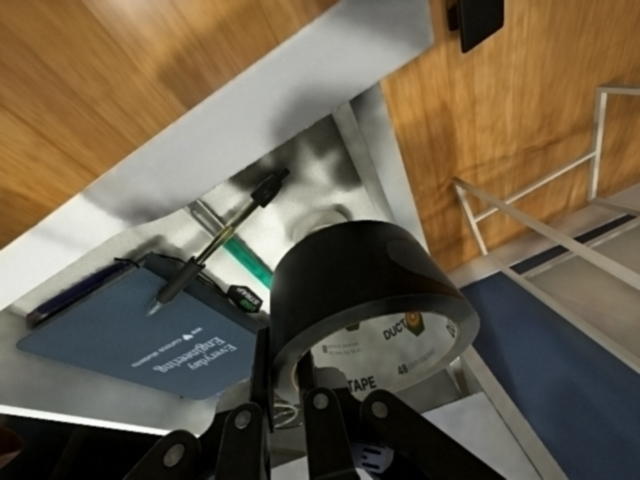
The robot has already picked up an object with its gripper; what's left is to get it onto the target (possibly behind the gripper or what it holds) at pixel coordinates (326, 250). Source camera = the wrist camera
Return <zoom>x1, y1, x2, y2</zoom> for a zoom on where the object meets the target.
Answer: <zoom>250, 160, 540, 450</zoom>
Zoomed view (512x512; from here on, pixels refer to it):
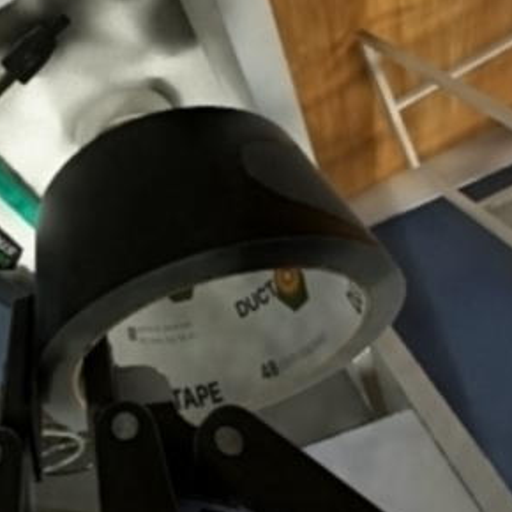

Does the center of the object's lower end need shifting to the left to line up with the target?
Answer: yes

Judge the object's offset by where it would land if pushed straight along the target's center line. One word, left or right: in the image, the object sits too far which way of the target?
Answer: right

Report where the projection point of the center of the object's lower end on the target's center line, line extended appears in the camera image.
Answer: (158, 229)

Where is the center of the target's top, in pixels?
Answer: (135, 160)

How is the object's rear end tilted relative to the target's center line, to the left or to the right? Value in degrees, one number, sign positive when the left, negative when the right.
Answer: 1

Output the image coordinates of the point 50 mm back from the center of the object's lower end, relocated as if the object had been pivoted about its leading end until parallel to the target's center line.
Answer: (227, 360)

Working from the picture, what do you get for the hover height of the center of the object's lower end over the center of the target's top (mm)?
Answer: 39.1 mm

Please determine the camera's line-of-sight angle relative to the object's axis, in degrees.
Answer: 52 degrees

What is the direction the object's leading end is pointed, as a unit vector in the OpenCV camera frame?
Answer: [-0.17, -0.62, 0.77]

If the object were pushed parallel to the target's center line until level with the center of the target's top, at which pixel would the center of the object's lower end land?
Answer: (148, 149)

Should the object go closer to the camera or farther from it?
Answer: Farther

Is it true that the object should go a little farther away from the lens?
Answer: Yes

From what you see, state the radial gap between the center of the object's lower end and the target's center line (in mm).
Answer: 7.6 mm
